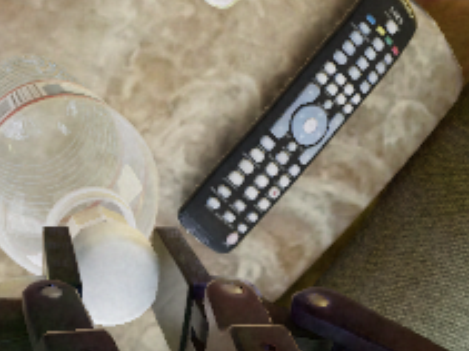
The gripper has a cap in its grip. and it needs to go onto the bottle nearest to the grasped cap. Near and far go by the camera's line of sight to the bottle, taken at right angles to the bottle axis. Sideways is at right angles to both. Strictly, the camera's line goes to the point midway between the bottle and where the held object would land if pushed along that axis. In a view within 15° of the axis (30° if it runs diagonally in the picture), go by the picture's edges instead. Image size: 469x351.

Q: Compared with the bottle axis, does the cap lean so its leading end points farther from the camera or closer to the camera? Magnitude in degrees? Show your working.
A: If it were straight, the cap would be seen about 30° from end-on
It's seen about 23° from end-on
Its rear end leans 30 - 23 = 7° closer to the camera, so its leading end points farther from the camera
Final answer: 7 deg farther
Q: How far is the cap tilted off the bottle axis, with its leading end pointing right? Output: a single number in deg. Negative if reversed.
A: 1
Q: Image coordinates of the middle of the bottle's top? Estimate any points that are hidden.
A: (101, 251)
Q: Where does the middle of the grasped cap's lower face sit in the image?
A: (107, 267)
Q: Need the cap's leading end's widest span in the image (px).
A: 97
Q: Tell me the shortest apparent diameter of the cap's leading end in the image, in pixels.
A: 88
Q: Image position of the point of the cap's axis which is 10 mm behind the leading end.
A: (113, 281)
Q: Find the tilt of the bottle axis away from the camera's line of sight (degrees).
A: 29
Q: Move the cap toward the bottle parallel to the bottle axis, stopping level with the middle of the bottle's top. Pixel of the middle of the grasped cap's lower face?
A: (103, 258)
